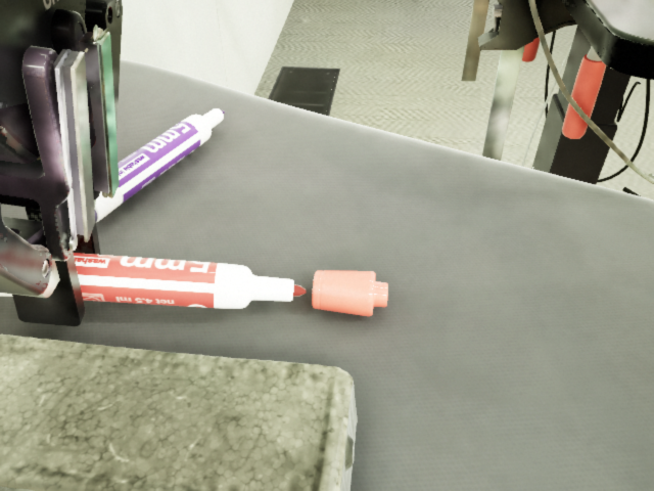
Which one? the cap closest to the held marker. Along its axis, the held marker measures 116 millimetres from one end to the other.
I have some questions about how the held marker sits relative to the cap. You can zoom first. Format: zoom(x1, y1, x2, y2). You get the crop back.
zoom(230, 240, 340, 350)
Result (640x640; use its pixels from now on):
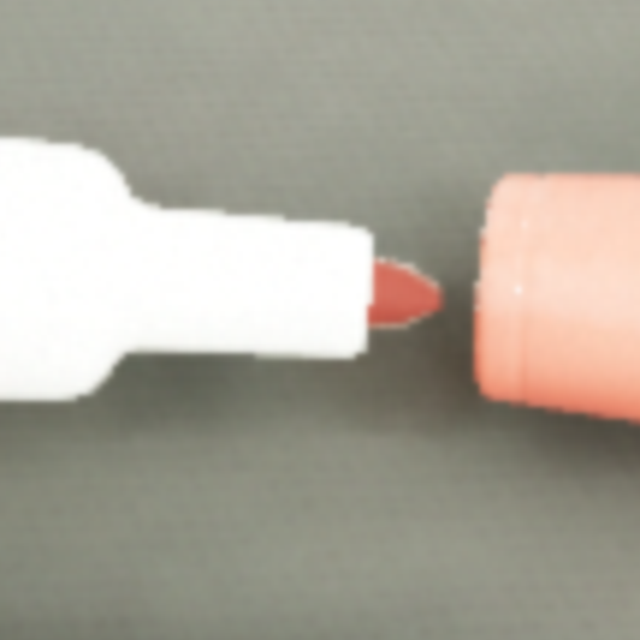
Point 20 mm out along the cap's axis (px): (211, 264)
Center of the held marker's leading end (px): (439, 297)
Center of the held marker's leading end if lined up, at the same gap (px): (452, 283)
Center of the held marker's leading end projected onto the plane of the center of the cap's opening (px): (478, 300)
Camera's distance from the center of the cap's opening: 22.5 cm
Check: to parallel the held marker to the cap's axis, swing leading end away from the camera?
No
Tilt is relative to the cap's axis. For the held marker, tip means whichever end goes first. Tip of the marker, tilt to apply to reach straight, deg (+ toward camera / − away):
12°
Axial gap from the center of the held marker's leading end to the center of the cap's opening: 3 mm
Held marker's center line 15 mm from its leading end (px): (219, 283)
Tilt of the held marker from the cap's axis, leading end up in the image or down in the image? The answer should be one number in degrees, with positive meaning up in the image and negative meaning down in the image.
1
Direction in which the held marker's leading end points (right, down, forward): [0.99, 0.07, 0.12]
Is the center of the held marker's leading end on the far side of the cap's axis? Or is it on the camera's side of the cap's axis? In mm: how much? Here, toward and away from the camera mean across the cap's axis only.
Can't tell exactly from this view: probably between 15 mm to the camera's side and 1 mm to the far side. I'd look again from closer, or from another side.
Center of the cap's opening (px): (490, 286)
